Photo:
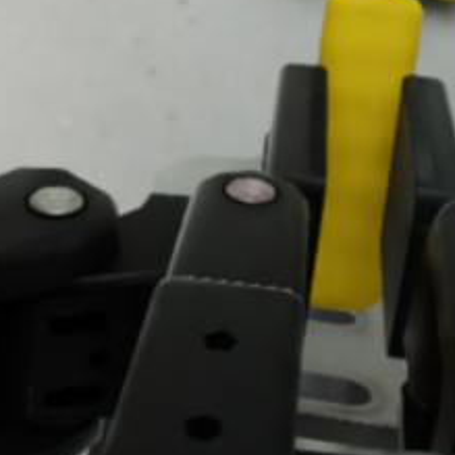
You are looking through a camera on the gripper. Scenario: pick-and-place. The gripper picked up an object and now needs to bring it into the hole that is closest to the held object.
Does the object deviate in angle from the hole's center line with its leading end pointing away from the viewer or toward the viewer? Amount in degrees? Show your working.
If it were straight, the object would be seen about 76° from end-on
It's seen about 72° from end-on
Its rear end leans 76 - 72 = 4° toward the viewer, so its leading end points away from the viewer
So: 4° away

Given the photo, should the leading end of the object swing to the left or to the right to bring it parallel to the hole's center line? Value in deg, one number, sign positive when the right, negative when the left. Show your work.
Leading end at [333, 305]
30 mm back along its center line: [362, 97]
If it were straight, that would be at [370, 97]
The difference has a component of 7.4 px to the left
At about 7.12 px/mm, that's 7.4 / 7.12 = 1.0 mm
Its rear end leans asin(1.0 / 30) = 2° that way, so its leading end points to the right
So: -2

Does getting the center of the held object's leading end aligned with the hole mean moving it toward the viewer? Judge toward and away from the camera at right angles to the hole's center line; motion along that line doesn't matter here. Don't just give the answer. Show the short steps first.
Leading end at [333, 305], hole at [318, 387]
Gap along the axis ≈ 13.0 mm
Pushed straight in, it lands at [317, 396]
Its miss has a component of 8.9 px toward the viewer
Scale that way ≈ 2.34 px/mm
Offset = 8.9 / 2.34 = 3.8 mm
So: No
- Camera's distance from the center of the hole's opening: 16.1 cm
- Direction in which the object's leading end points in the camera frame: [-0.13, 0.99, 0.07]
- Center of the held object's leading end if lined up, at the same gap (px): [333, 299]
